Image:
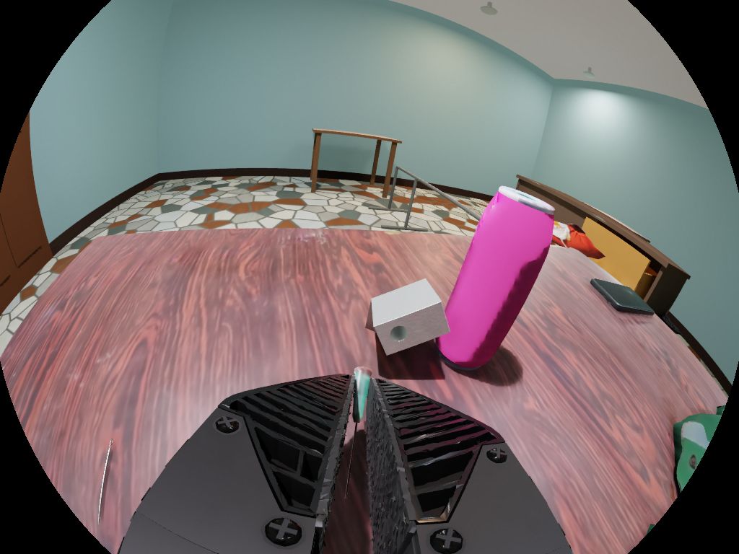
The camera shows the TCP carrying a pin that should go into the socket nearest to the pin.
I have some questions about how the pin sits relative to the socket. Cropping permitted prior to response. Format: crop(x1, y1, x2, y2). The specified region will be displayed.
crop(300, 290, 450, 440)
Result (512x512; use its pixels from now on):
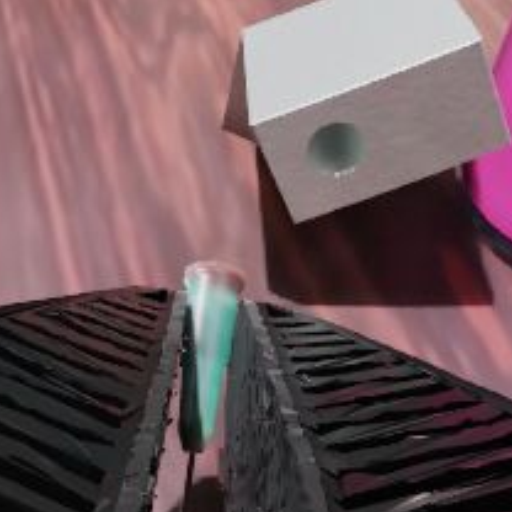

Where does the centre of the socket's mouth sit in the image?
(337, 149)

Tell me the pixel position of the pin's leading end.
(215, 275)

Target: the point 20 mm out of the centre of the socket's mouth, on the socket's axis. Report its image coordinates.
(357, 231)

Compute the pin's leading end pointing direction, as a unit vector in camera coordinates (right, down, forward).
[0.10, -0.68, 0.73]

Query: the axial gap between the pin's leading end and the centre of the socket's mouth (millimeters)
28.2

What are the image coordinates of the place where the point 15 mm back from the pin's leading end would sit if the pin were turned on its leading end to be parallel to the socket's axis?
(215, 366)

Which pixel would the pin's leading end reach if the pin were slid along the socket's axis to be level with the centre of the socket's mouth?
(214, 150)

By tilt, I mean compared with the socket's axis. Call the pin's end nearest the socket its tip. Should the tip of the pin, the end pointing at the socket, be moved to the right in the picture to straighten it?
No

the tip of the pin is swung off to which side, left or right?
right

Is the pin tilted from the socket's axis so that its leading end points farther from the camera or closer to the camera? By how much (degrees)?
24° closer

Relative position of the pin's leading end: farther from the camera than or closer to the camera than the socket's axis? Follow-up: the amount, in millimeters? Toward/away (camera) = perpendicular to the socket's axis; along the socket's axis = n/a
2.5 mm closer

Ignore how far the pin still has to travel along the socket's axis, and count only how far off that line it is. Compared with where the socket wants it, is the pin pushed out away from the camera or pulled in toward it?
Pulled in
